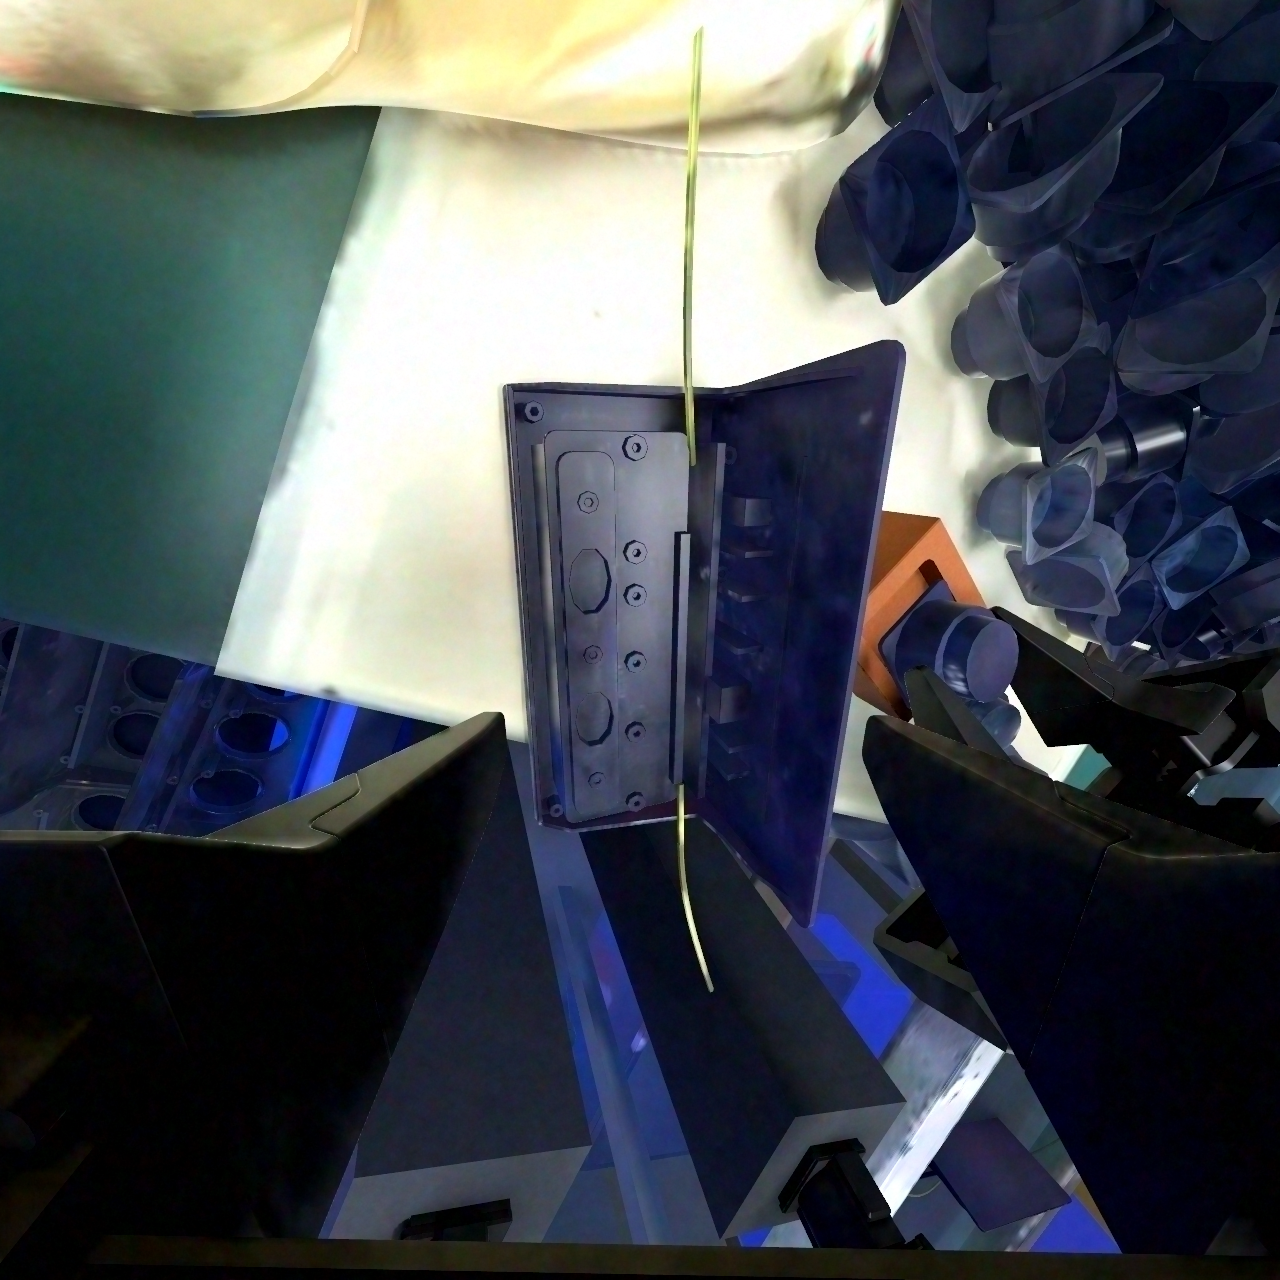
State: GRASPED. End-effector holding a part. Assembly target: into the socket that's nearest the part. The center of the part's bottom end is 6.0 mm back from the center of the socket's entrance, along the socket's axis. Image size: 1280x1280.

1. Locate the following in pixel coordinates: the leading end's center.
(924, 645)

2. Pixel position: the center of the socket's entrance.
(915, 625)

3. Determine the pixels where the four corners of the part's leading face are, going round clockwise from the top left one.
(939, 575), (967, 646), (909, 712), (875, 644)

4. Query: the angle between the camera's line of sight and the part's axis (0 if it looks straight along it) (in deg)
56

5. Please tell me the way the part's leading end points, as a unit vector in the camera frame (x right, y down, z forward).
[-0.42, -0.21, 0.88]

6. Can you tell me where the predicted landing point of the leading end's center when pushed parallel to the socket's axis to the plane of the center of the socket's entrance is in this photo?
(913, 641)

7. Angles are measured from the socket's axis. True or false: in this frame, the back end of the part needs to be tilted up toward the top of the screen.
False

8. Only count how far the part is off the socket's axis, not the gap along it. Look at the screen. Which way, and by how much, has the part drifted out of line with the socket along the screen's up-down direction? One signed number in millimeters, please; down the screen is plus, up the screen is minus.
+6.7 mm

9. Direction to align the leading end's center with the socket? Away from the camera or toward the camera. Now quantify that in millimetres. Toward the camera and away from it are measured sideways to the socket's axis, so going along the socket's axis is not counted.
3.2 mm toward

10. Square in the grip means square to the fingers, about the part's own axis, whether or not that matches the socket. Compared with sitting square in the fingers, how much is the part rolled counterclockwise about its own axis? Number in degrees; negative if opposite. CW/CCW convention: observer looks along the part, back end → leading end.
+11

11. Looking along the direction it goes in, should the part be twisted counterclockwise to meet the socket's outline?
Yes.

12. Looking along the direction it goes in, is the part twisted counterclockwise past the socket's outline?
No.

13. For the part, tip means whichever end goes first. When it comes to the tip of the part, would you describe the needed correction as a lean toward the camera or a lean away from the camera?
Away

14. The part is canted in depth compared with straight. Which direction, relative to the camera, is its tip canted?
Toward the camera
